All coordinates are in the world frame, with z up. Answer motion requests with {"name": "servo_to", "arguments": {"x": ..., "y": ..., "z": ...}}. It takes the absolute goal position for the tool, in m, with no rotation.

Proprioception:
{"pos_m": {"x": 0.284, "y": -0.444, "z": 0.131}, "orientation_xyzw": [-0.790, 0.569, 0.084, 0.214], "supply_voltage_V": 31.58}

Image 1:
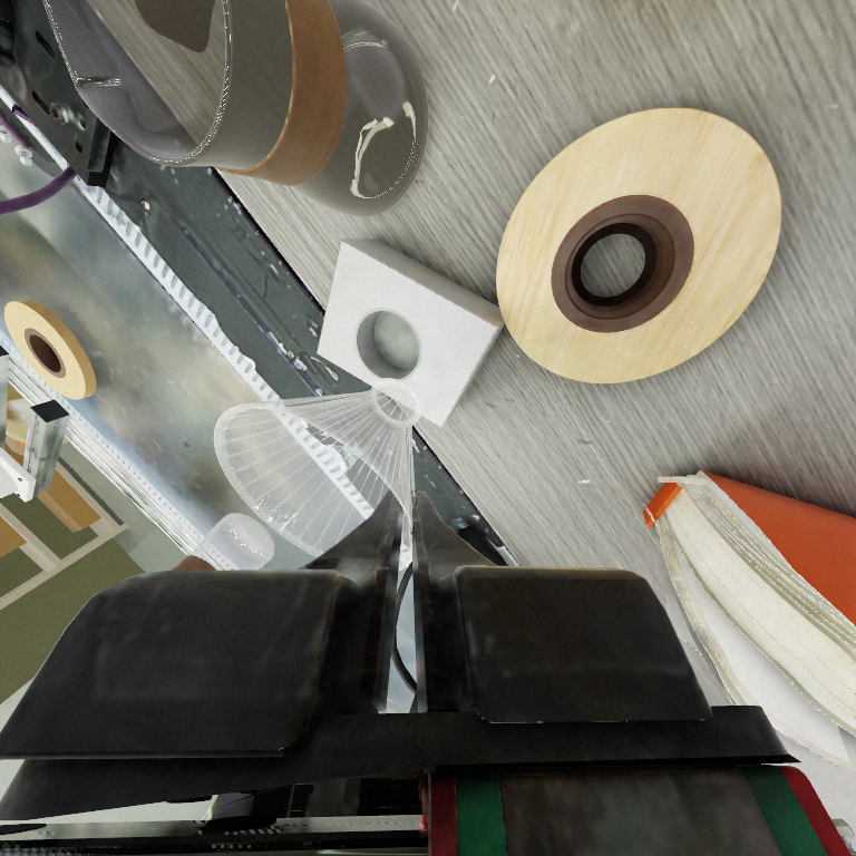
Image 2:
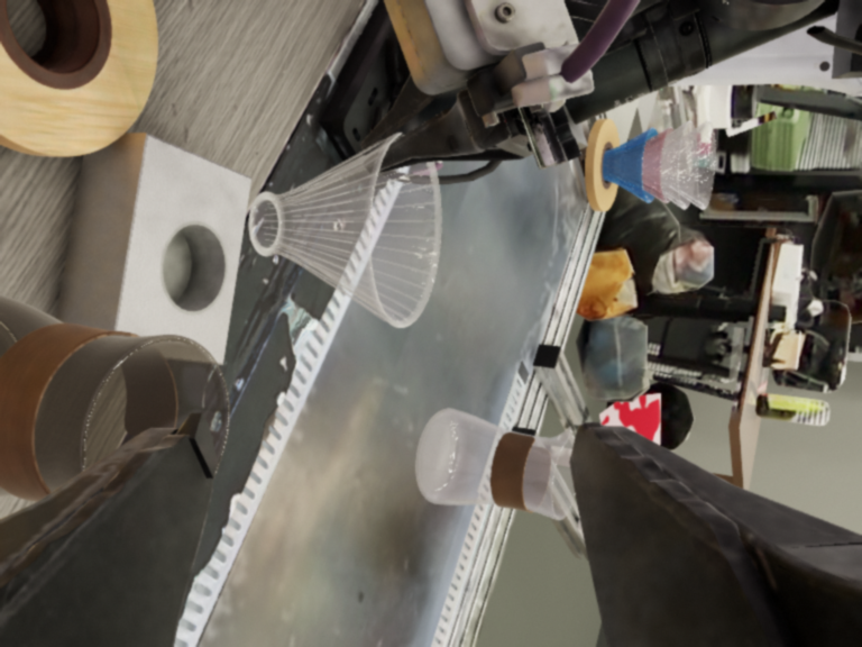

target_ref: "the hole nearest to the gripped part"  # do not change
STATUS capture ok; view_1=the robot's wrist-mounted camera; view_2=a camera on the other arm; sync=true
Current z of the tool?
0.131 m

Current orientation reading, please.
[-0.790, 0.569, 0.084, 0.214]

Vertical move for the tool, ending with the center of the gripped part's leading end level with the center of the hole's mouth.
{"name": "servo_to", "arguments": {"x": 0.284, "y": -0.444, "z": 0.101}}

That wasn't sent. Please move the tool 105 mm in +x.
{"name": "servo_to", "arguments": {"x": 0.389, "y": -0.444, "z": 0.131}}
